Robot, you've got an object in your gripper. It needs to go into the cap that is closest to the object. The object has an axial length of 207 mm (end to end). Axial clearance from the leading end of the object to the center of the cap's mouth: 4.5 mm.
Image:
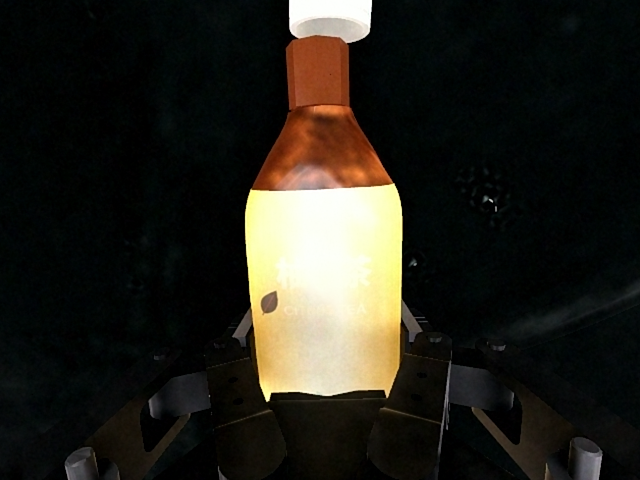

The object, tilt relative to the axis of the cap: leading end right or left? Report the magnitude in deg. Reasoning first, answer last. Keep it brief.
Leading end at (317, 46)
50 mm back along its center line: (322, 182)
If it were straight, that would be at (314, 182)
The difference has a component of 7.5 px right
At about 2.41 px/mm, that's 7.5 / 2.41 = 3.1 mm
Its back end leans asin(3.1 / 50) = 4° that way, so its leading end points left
Answer: 4° left
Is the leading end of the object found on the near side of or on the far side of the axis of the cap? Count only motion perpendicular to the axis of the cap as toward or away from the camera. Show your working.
Leading end at (317, 46), cap at (329, 31)
Gap along the axis ≈ 4.5 mm
Pushed straight in, it lands at (317, 33)
Its miss has a component of 2.0 px to the far side
Scale that way ≈ 1.0 px/mm
Offset = 2.0 / 1.0 = 2.0 mm
Answer: Far side
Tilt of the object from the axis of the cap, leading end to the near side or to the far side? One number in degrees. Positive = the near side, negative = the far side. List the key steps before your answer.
If it were straight, the object would be seen about 74° from end-on
It's seen about 73° from end-on
Its back end leans 74 - 73 = 1° to the near side, so its leading end points to the far side
Answer: -1
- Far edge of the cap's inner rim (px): (328, 42)
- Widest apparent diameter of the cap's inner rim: 68 px
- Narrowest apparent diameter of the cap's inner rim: 25 px
